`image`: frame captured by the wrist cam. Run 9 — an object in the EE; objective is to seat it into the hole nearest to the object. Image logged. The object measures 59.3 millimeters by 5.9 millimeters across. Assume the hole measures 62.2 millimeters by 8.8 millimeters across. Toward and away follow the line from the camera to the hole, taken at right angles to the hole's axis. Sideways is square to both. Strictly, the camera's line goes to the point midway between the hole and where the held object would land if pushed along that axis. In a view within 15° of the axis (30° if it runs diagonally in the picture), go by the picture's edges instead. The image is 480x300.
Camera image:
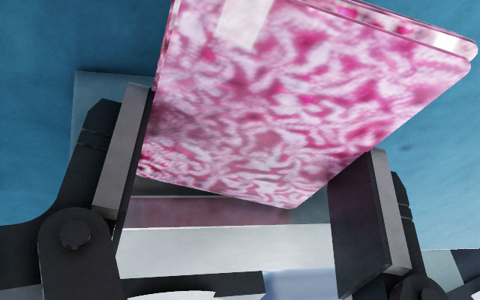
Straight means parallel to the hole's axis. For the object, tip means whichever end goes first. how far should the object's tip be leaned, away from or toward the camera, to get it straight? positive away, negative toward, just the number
-7°
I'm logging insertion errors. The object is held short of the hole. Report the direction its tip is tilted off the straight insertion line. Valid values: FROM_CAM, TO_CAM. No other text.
FROM_CAM
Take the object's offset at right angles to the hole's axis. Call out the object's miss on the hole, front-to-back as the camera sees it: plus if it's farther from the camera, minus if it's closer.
-1.7 mm
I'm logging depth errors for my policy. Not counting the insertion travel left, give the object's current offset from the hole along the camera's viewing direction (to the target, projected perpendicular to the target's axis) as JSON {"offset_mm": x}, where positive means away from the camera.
{"offset_mm": -1.7}
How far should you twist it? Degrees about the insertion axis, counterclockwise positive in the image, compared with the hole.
+13
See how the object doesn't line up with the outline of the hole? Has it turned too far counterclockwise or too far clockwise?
clockwise
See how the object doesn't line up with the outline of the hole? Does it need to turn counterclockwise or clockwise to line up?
counterclockwise
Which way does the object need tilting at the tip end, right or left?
Right
